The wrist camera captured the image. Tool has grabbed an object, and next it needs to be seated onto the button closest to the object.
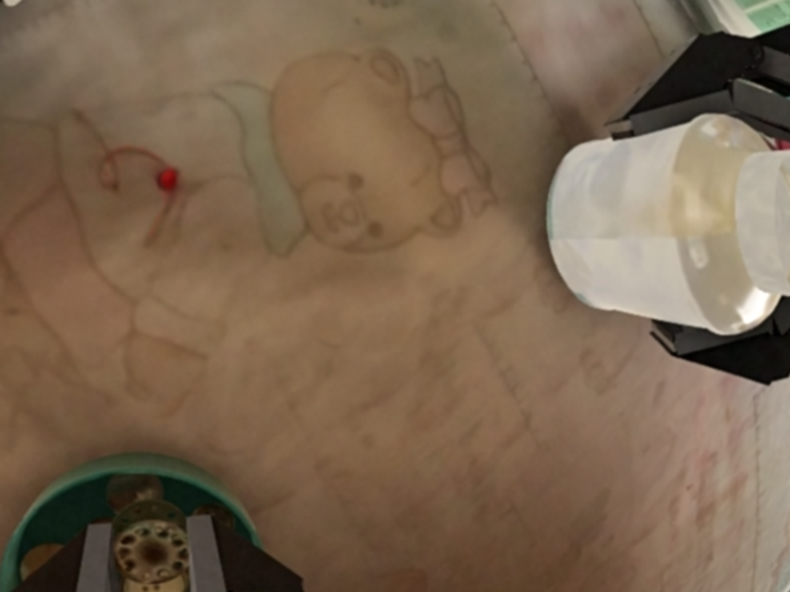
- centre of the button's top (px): [134, 495]
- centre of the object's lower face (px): [150, 530]
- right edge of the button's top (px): [163, 494]
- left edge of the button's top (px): [105, 495]
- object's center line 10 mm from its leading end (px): [150, 552]
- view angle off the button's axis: 20°
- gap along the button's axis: 29.9 mm
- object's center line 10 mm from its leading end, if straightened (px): [150, 545]

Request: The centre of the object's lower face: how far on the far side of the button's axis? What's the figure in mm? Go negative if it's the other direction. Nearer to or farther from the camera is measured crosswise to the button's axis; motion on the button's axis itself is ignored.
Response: -0.5

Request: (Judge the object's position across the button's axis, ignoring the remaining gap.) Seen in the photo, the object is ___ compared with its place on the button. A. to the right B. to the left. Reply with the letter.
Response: A

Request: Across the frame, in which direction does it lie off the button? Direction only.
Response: right

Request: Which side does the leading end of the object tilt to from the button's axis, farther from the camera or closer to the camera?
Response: closer

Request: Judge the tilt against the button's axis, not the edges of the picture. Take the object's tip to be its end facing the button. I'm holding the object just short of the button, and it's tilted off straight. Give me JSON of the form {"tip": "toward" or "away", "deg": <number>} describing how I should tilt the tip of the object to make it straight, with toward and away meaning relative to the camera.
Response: {"tip": "away", "deg": 12}
